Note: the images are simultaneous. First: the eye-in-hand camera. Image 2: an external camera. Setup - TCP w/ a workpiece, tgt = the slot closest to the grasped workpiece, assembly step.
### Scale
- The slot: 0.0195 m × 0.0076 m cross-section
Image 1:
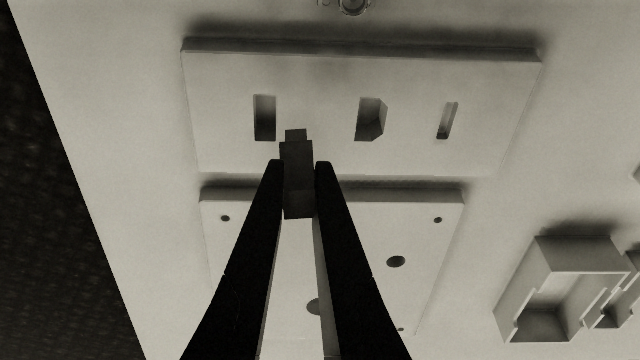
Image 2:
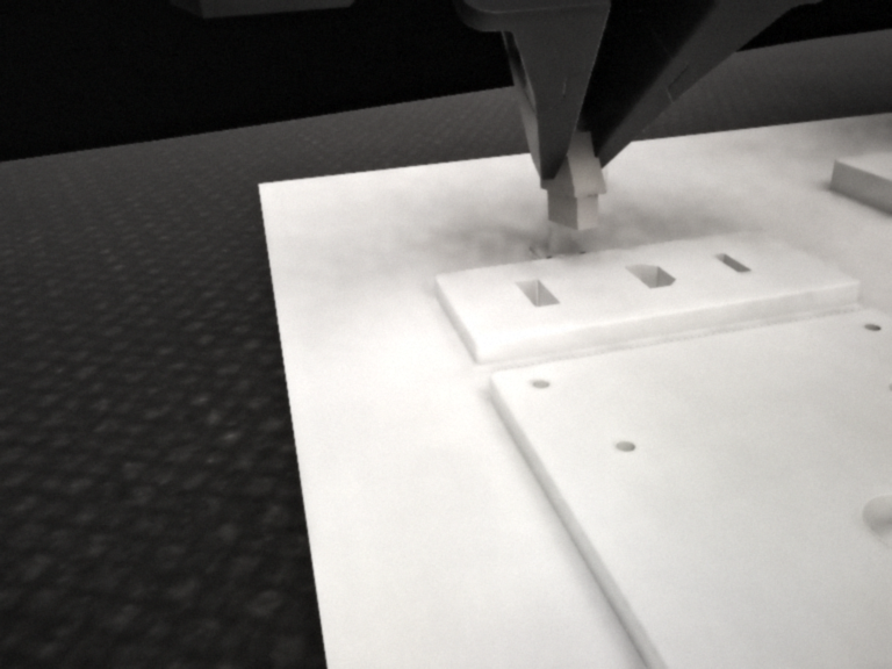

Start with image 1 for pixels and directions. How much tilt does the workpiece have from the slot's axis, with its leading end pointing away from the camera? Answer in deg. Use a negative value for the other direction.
8
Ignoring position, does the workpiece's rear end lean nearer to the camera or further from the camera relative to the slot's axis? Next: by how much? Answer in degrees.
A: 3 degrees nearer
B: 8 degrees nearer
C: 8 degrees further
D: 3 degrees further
B
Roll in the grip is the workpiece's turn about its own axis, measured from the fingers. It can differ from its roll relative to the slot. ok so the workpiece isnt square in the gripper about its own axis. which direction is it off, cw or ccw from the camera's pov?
ccw
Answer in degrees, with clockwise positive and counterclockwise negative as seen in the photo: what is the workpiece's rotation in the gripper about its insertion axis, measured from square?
-7°
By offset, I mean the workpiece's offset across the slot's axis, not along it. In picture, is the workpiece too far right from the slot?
Yes
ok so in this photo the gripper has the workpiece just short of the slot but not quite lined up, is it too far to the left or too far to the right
too far to the right
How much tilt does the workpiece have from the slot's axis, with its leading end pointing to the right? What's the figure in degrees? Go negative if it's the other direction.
0
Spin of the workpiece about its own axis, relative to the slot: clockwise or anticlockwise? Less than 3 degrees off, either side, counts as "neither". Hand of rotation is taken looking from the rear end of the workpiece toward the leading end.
Anticlockwise
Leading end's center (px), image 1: [297, 154]
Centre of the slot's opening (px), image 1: [264, 118]
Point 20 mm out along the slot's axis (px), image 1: [262, 155]
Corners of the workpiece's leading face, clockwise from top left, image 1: [285, 129], [306, 128], [309, 178], [289, 179]
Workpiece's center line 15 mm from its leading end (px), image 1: [298, 182]
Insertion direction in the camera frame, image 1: [-0.05, -0.68, 0.74]
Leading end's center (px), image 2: [572, 223]
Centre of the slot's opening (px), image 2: [536, 291]
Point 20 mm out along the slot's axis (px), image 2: [536, 227]
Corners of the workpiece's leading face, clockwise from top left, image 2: [548, 220], [568, 217], [599, 227], [578, 230]
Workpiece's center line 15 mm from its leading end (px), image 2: [571, 171]
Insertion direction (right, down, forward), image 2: [0.05, 0.89, 0.45]
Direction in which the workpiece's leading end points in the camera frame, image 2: [0.09, 0.94, 0.33]
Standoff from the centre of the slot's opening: 20 mm
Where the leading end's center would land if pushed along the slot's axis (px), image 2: [571, 286]
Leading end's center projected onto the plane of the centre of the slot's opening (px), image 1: [297, 118]
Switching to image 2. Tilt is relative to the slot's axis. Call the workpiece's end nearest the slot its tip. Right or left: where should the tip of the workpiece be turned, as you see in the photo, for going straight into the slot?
left
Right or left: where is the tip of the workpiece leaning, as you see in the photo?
right
